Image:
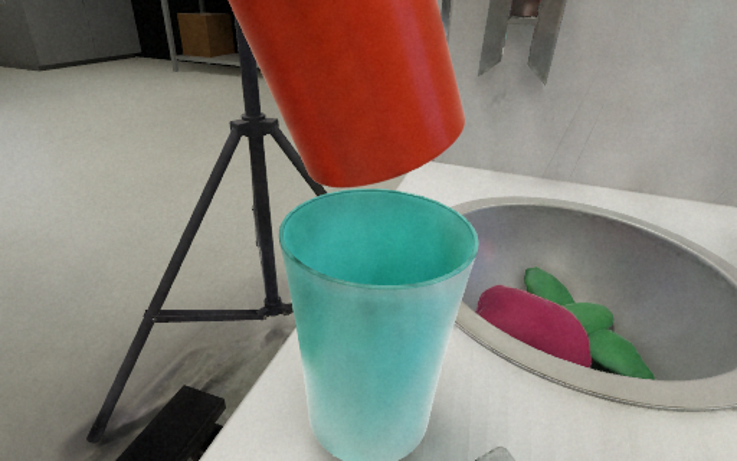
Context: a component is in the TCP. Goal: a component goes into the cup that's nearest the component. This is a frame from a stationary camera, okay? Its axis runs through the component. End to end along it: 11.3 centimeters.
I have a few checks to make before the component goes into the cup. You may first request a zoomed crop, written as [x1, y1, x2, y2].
[230, 0, 620, 390]
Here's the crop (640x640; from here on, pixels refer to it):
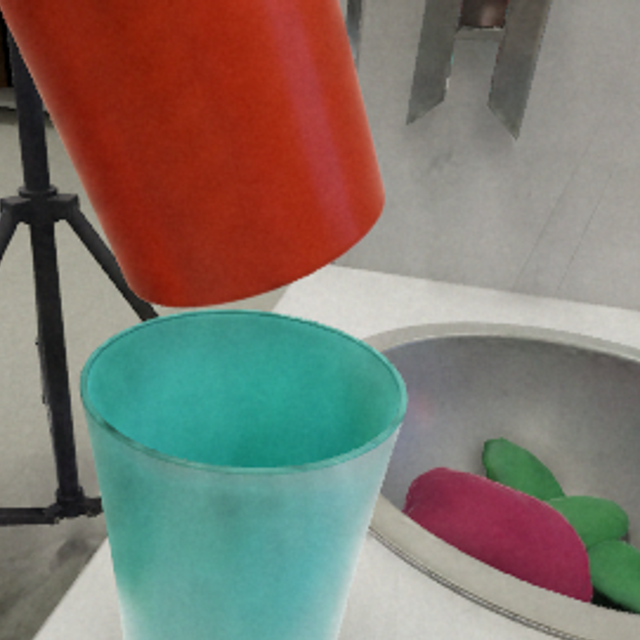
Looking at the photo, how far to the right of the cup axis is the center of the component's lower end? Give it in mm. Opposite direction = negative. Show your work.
Bottom at (254, 239), cup at (243, 374)
Gap along the axis ≈ 21.1 mm
Pushed straight in, it lands at (245, 376)
Its miss has a component of 2.7 px right
Scale that way ≈ 6.69 px/mm
Offset = 2.7 / 6.69 = 0.4 mm
So: 0.4
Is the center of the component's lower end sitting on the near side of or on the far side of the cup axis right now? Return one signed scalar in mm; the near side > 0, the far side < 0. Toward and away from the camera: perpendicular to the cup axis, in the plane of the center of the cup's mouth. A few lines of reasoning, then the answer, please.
Bottom at (254, 239), cup at (243, 374)
Gap along the axis ≈ 21.1 mm
Pushed straight in, it lands at (245, 376)
Its miss has a component of 2.4 px to the near side
Scale that way ≈ 3.26 px/mm
Offset = 2.4 / 3.26 = 0.7 mm
So: 0.7
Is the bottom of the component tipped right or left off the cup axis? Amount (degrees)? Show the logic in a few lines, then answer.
Bottom at (254, 239)
20 mm back along its center line: (202, 90)
If it were straight, that would be at (263, 78)
The difference has a component of 60.5 px left
At about 8.36 px/mm, that's 60.5 / 8.36 = 7.2 mm
Its top leans asin(7.2 / 20) = 21° that way, so its bottom points right
So: 21 degrees right
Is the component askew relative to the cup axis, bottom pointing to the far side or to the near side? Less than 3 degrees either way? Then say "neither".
far side
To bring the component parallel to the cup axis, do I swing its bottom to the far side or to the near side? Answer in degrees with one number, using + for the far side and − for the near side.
-5
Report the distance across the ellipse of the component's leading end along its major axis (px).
270
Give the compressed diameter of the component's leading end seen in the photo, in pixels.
102
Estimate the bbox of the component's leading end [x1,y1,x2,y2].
[131, 179, 387, 313]
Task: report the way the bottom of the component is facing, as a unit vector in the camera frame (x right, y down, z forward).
[0.33, 0.79, 0.52]
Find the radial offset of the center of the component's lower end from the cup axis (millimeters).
0.8
